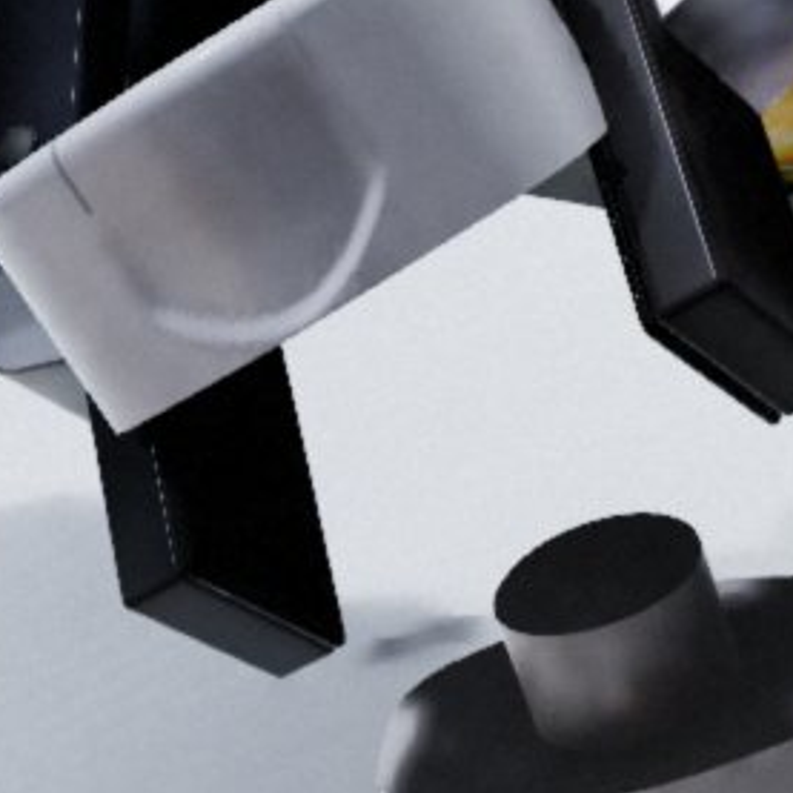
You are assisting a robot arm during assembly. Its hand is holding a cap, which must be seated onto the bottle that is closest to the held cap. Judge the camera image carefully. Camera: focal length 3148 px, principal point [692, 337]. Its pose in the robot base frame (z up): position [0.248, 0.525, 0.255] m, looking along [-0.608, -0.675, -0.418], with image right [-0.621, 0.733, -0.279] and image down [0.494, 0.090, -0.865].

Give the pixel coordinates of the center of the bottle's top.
[596, 572]
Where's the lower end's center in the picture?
[367, 274]
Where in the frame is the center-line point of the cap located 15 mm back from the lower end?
[260, 110]
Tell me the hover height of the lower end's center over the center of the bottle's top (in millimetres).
32.6
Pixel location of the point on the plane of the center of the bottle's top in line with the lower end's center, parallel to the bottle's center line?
[496, 623]
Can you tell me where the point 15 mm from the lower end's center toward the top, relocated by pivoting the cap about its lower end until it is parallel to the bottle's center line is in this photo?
[303, 100]
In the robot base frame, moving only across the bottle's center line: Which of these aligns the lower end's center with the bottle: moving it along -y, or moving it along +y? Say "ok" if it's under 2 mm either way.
+y
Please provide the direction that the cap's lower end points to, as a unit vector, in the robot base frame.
[-0.01, 0.36, -0.93]
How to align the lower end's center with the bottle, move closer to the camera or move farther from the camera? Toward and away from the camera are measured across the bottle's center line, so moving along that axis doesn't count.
Farther
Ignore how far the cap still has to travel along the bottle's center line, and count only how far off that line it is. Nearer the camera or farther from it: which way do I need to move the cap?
Farther from it.
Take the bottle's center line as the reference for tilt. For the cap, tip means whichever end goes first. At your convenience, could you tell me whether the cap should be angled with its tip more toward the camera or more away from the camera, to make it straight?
Away
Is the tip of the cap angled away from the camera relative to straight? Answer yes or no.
no
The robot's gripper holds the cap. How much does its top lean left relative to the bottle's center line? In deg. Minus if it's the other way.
13.1
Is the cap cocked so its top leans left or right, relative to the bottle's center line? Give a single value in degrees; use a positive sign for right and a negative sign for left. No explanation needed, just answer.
-13.1
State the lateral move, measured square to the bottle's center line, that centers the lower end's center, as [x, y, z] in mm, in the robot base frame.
[-8.7, 3.6, 0.0]
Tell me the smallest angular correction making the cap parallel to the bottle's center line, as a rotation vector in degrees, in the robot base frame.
[-21, -1, 0]
